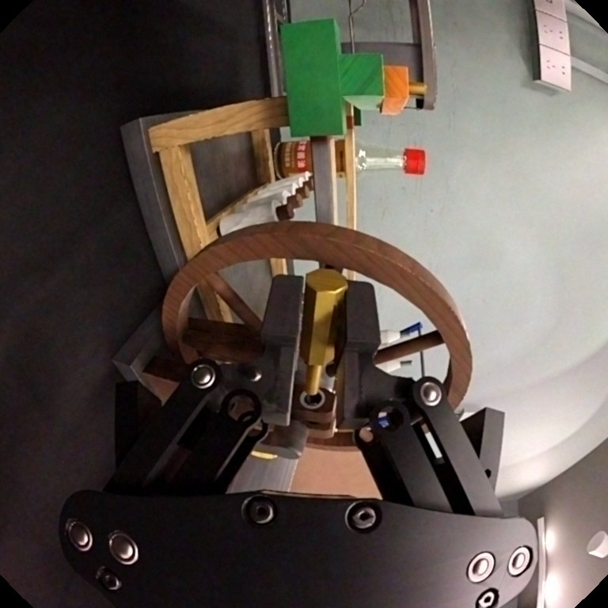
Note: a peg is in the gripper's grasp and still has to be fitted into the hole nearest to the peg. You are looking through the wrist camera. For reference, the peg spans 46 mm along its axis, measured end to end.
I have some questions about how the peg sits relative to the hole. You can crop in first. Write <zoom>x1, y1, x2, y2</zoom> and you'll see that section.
<zoom>230, 330, 350, 450</zoom>
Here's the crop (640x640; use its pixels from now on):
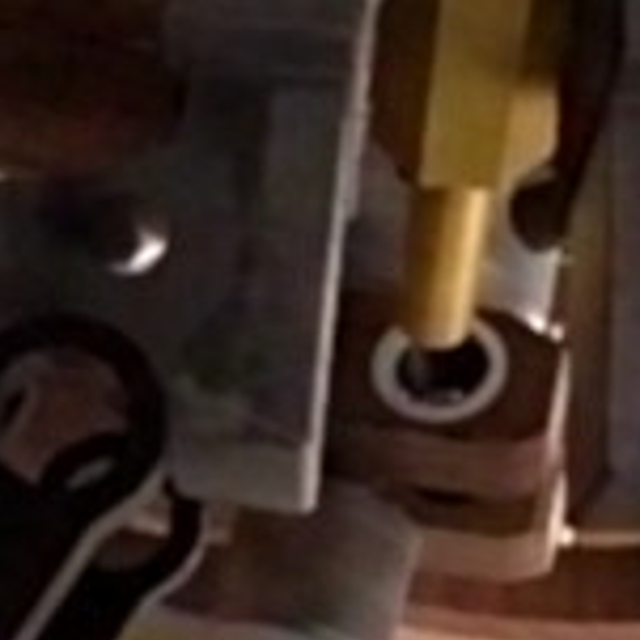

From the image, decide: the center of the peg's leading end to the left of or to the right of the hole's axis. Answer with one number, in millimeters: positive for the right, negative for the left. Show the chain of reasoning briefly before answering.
Leading end at [432, 323], hole at [439, 365]
Gap along the axis ≈ 5.1 mm
Pushed straight in, it lands at [439, 366]
Its miss has a component of 0.3 px to the left
Scale that way ≈ 14.79 px/mm
Offset = 0.3 / 14.79 = 0.0 mm
Answer: 0.0

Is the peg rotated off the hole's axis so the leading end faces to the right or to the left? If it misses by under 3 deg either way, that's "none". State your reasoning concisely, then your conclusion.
Leading end at [432, 323]
20 mm back along its center line: [461, 121]
If it were straight, that would be at [400, 116]
The difference has a component of 59.5 px to the right
At about 18.04 px/mm, that's 59.5 / 18.04 = 3.3 mm
Its rear end leans asin(3.3 / 20) = 9° that way, so its leading end points to the left
Answer: Left

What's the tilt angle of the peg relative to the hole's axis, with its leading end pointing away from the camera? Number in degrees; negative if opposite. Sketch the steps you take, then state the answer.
If it were straight, the peg would be seen about 36° from end-on
It's seen about 34° from end-on
Its rear end leans 36 - 34 = 2° nearer to the camera, so its leading end points further from the camera
Answer: +2
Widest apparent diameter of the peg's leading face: 77 px
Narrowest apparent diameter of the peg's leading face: 62 px
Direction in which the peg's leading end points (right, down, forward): [-0.06, 0.78, 0.62]
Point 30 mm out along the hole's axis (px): [391, 54]
